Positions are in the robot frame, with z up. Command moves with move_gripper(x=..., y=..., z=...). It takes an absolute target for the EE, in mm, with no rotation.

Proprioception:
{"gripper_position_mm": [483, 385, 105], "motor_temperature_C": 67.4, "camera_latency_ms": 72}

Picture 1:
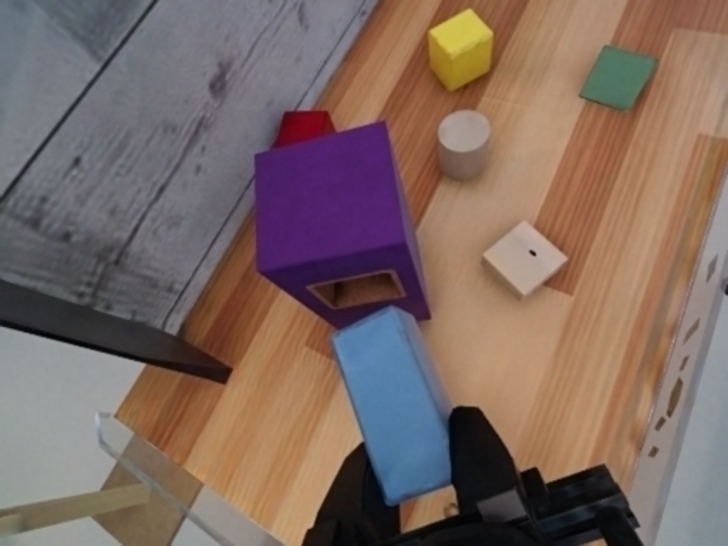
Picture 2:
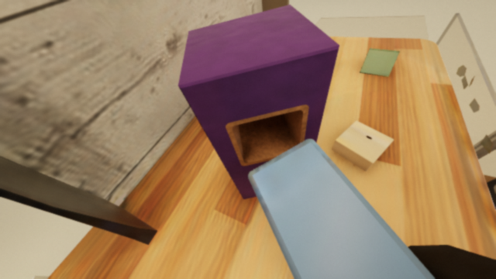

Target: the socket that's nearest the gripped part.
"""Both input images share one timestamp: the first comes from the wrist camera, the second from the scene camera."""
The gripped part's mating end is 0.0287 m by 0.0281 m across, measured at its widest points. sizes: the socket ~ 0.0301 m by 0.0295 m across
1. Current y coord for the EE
385 mm

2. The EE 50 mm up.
move_gripper(x=483, y=385, z=155)
